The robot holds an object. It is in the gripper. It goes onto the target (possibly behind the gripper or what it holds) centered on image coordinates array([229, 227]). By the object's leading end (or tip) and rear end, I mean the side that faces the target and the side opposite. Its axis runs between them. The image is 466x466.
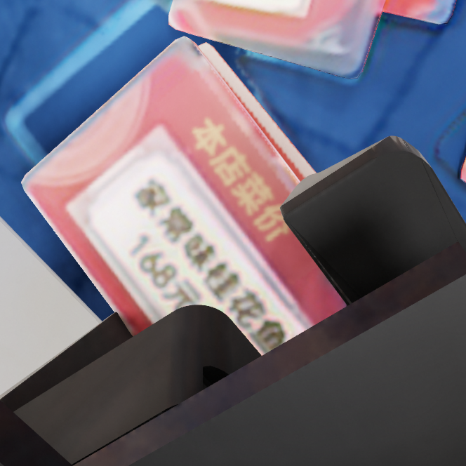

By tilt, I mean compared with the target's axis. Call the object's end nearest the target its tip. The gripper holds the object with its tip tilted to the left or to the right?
The tip is tilted to the right.
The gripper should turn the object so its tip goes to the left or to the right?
So the tip goes to the left.
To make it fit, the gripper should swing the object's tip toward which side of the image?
Left
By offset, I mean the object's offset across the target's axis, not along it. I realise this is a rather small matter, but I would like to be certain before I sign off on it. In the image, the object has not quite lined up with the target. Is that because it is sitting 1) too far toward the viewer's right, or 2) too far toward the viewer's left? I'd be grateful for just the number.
2
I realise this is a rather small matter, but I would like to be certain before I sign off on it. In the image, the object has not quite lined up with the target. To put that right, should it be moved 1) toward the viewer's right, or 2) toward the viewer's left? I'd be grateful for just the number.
1
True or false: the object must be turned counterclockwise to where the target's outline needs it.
True
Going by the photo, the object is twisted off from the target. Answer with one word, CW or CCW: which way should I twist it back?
CCW
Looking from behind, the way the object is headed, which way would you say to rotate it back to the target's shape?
Counterclockwise.
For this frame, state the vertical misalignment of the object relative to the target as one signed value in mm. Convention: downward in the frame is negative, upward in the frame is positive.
-3.8 mm
